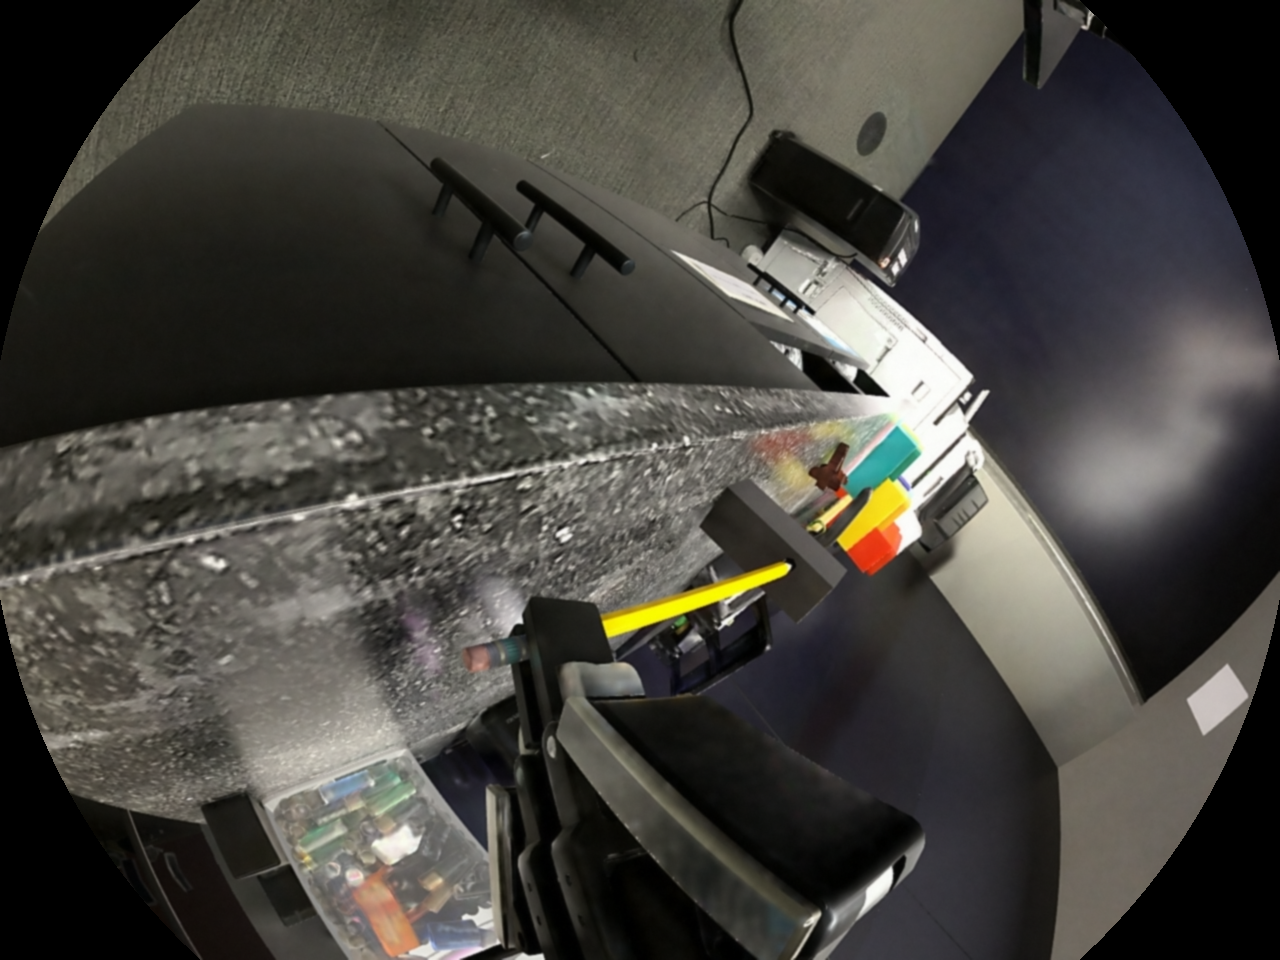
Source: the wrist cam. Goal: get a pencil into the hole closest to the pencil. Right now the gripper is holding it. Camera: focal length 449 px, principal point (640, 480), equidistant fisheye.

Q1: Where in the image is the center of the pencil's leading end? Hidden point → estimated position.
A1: (790, 565)
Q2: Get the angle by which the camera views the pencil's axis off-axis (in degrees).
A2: 26°
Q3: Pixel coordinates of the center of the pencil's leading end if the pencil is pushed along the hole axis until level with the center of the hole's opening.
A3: (792, 563)
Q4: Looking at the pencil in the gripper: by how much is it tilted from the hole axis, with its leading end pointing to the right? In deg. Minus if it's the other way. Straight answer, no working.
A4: 4
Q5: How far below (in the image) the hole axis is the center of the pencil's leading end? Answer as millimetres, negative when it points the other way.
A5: -1.0
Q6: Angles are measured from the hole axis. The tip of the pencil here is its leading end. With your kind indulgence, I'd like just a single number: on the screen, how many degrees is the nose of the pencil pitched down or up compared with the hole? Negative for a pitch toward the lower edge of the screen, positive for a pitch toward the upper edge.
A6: -9°
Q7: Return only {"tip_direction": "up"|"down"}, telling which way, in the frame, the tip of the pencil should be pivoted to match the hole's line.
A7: {"tip_direction": "up"}
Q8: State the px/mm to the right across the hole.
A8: 1.6
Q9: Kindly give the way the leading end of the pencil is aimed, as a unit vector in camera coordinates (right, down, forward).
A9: [0.69, 0.01, 0.73]
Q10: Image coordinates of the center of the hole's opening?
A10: (789, 564)
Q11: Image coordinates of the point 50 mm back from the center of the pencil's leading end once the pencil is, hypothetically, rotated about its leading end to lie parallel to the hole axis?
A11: (751, 599)
